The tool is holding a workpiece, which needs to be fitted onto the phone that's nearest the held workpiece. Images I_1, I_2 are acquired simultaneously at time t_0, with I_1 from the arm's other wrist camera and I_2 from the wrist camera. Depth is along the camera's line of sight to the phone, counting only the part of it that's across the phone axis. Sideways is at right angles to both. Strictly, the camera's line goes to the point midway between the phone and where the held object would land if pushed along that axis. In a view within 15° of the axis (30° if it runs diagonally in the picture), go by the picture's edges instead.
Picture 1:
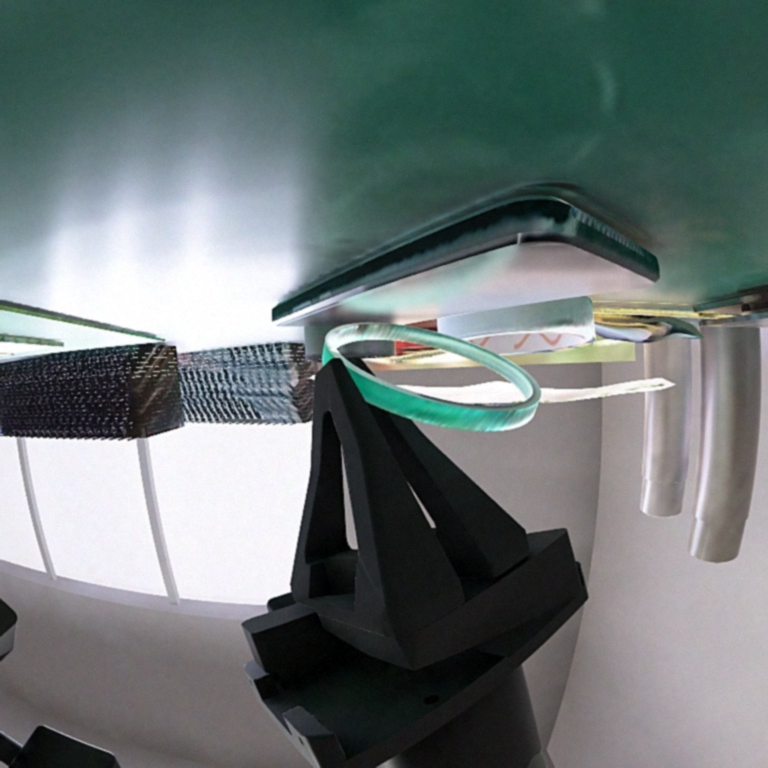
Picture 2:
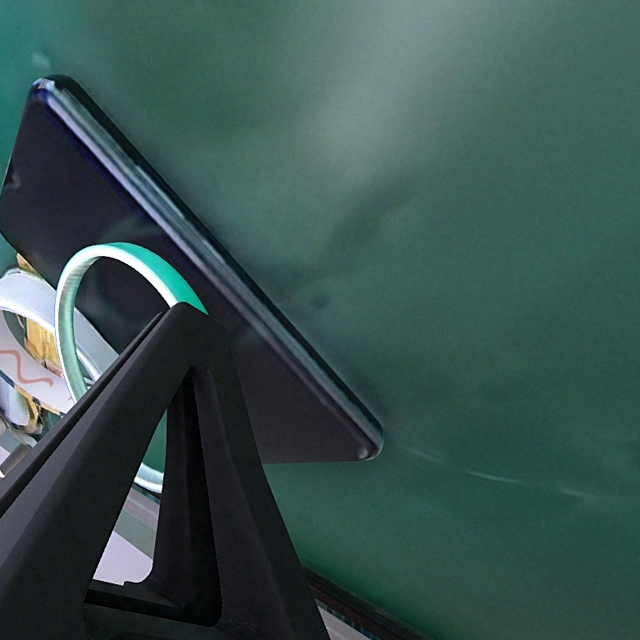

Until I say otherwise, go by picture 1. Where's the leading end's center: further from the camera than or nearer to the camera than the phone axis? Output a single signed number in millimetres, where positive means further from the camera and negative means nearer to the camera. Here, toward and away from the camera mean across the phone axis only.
-0.6
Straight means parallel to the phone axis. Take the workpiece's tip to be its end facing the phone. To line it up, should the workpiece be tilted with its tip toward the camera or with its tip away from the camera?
Tilt it 18° with its tip away from the camera.
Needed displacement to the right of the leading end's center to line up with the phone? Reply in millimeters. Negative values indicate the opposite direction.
-1.5
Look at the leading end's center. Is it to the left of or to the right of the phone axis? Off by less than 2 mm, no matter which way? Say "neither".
neither
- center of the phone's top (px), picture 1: (428, 304)
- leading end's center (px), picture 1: (435, 357)
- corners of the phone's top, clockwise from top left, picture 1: (268, 327), (548, 232), (666, 286), (392, 327)
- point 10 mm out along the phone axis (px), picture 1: (430, 330)
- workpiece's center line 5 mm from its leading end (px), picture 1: (432, 369)
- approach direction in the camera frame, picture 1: [-0.05, -1.00, -0.05]
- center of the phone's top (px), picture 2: (159, 326)
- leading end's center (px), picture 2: (132, 366)
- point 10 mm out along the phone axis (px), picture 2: (145, 343)
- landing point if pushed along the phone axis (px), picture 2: (161, 329)
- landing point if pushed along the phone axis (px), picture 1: (432, 304)
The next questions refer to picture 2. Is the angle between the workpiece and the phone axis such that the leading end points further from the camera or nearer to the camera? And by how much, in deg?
7° further
